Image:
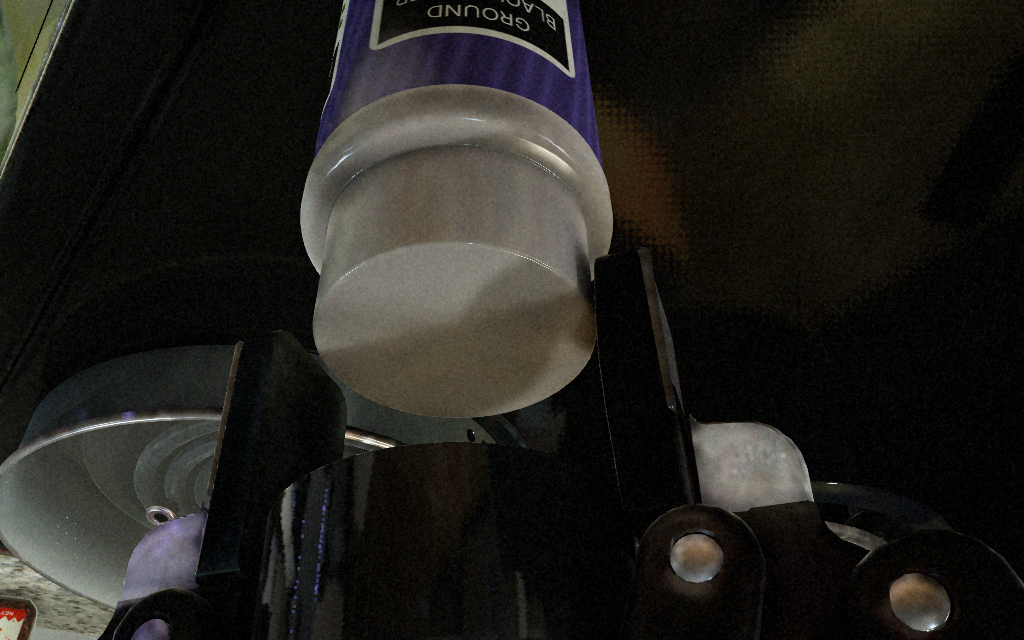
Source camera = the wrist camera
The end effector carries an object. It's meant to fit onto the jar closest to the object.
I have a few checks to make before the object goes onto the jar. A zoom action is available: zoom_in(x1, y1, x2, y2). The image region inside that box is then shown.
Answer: zoom_in(70, 10, 700, 640)
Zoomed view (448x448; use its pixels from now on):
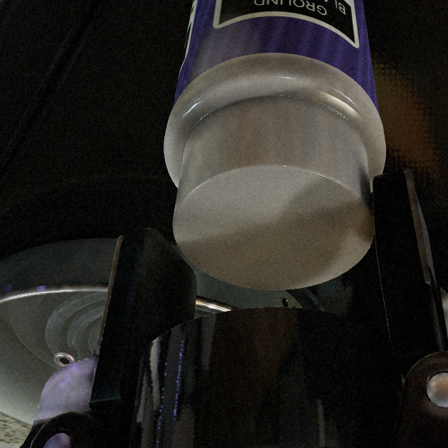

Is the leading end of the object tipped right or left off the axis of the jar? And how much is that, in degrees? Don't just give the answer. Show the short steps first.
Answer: Leading end at (271, 371)
10 mm back along its center line: (271, 428)
If it were straight, that would be at (270, 428)
The difference has a component of 1.2 px right
At about 6.07 px/mm, that's 1.2 / 6.07 = 0.2 mm
Its tail end leans asin(0.2 / 10) = 1° that way, so its leading end points left
Answer: Left, 1 degree

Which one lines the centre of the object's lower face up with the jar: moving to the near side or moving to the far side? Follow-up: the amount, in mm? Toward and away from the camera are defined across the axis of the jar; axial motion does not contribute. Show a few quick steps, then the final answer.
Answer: Leading end at (271, 371), jar at (274, 236)
Gap along the axis ≈ 24.8 mm
Pushed straight on, it lands at (274, 256)
Its miss has a component of 20.4 px to the far side
Scale that way ≈ 3.04 px/mm
Offset = 20.4 / 3.04 = 6.7 mm
Answer: Near side, 6.7 mm

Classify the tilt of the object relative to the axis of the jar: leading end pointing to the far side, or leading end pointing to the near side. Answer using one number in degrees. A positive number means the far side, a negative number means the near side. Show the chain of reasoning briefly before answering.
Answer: If it were straight, the object would be seen about 65° from end-on
It's seen about 65° from end-on
Its tail end leans 65 - 65 = 0°
Answer: 0
